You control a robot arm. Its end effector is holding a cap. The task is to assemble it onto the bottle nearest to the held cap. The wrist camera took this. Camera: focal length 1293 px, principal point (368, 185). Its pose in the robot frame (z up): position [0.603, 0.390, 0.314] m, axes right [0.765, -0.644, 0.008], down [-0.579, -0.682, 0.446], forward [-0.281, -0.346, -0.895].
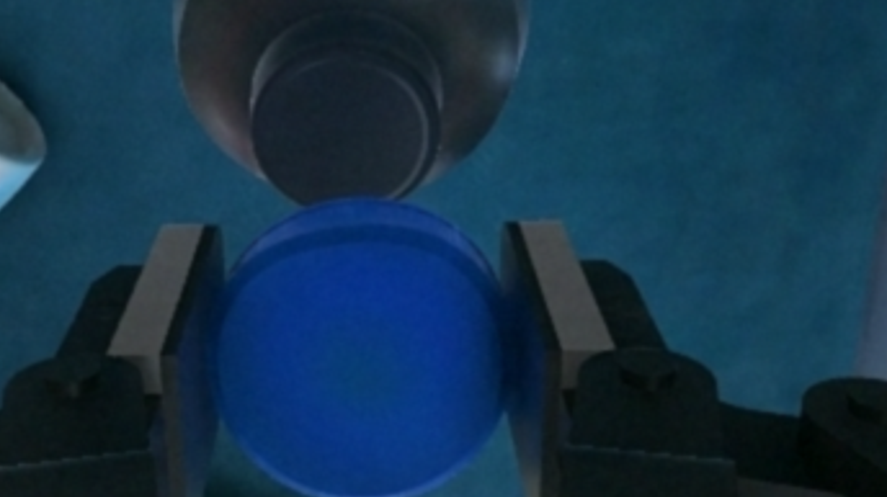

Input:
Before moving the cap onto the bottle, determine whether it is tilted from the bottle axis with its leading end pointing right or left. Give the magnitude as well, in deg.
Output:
0°
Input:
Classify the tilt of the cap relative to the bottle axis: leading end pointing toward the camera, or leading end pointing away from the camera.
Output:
away
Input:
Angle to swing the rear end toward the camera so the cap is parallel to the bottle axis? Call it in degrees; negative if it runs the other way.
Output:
-17
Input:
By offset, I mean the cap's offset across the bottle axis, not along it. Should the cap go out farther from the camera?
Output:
No
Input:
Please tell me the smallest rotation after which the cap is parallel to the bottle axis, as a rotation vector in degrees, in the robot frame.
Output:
[13, -11, 0]
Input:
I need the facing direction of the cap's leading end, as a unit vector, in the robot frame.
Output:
[-0.20, -0.22, -0.95]
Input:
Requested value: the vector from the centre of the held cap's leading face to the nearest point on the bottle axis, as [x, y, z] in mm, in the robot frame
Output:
[3.5, 7.3, 0.0]
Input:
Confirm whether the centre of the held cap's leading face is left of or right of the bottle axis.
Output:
right
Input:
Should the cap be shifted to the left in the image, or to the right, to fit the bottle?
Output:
It should be shifted to the left.
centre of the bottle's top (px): (346, 138)
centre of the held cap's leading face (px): (361, 329)
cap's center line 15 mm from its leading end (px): (363, 366)
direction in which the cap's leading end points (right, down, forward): [-0.02, -0.16, 0.99]
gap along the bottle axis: 38.1 mm
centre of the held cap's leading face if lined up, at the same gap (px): (344, 272)
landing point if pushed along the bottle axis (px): (360, 187)
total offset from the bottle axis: 8.1 mm
